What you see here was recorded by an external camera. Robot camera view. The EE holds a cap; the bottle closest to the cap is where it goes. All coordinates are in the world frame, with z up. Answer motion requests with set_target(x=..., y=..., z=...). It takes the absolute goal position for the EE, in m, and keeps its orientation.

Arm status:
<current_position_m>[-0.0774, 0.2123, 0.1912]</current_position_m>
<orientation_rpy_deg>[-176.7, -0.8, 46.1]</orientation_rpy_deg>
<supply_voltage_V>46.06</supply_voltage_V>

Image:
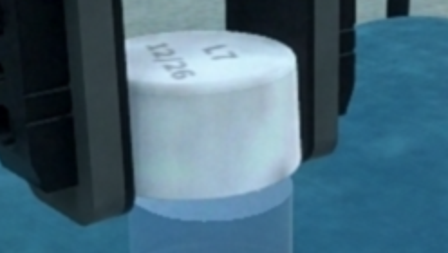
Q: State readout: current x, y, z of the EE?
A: [-0.0774, 0.2123, 0.1912]

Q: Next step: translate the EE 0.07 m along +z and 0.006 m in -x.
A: set_target(x=-0.0834, y=0.2123, z=0.2612)
